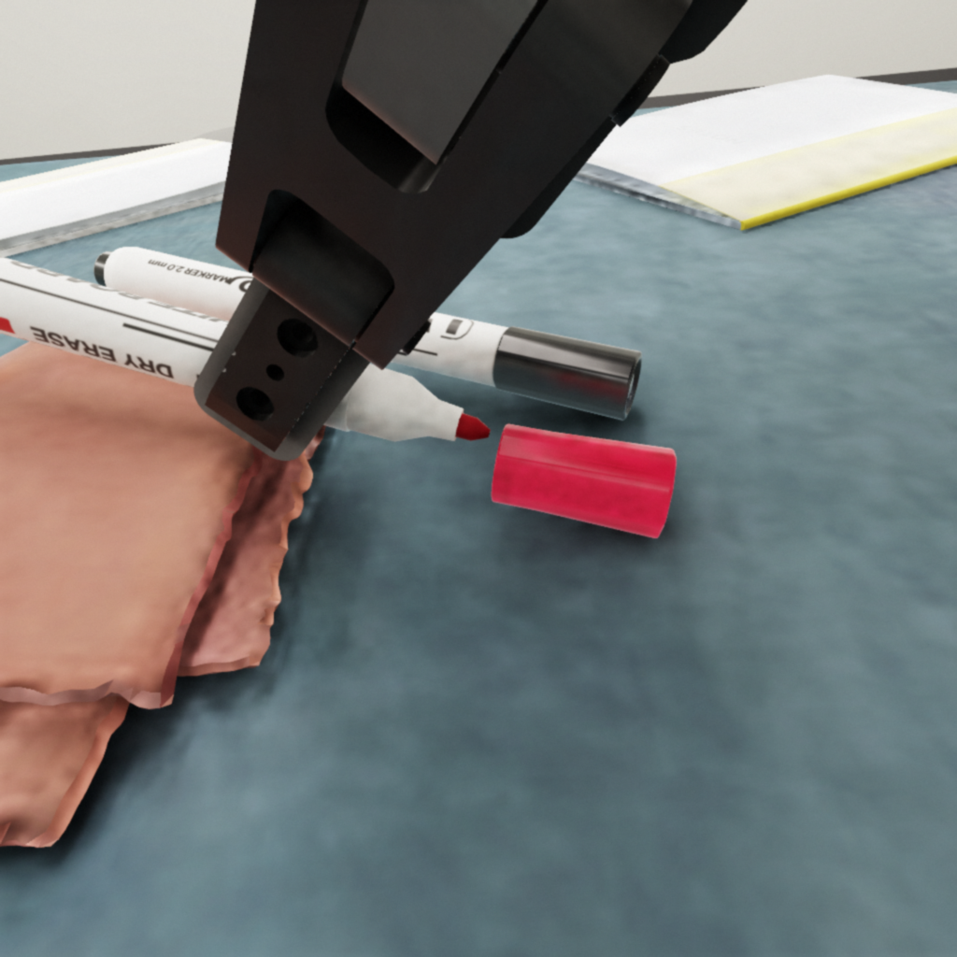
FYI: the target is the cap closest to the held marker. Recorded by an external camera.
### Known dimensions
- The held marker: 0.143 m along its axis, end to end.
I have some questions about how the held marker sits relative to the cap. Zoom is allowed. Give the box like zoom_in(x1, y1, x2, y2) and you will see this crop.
zoom_in(300, 330, 560, 590)
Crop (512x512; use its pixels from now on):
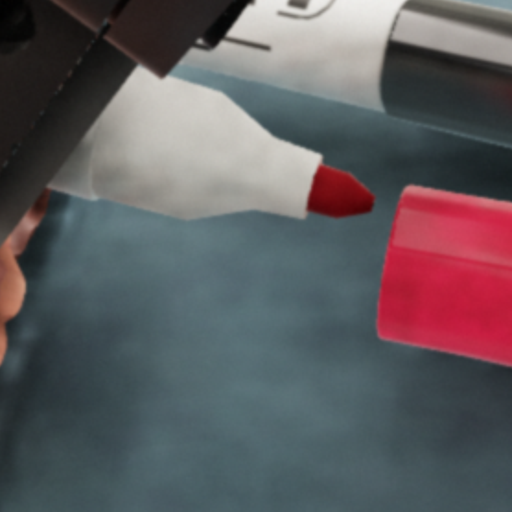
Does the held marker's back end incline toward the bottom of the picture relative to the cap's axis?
No
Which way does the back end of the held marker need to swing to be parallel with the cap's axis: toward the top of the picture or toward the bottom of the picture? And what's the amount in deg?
Down, 5 degrees
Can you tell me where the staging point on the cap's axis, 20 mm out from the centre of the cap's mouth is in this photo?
(190, 223)
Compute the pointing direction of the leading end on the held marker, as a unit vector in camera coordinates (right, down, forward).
[0.96, 0.28, -0.04]
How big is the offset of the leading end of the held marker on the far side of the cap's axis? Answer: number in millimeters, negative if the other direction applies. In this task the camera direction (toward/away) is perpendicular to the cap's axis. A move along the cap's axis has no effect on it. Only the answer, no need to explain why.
1
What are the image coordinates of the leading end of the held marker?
(373, 204)
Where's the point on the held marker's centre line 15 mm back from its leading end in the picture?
(223, 162)
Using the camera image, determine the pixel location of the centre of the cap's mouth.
(392, 261)
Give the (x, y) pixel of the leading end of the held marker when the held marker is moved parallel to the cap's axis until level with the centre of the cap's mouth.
(404, 210)
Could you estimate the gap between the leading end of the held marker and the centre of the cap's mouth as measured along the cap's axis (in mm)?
3 mm
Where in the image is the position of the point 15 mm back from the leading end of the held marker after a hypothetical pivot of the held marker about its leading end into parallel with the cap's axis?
(222, 176)
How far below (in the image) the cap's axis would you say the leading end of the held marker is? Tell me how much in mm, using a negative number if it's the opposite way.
-5
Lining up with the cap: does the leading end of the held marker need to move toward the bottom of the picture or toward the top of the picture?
Down
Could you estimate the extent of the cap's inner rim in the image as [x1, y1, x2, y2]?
[378, 193, 407, 328]
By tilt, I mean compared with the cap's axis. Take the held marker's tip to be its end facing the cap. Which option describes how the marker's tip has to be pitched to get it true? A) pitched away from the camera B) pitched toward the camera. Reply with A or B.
B
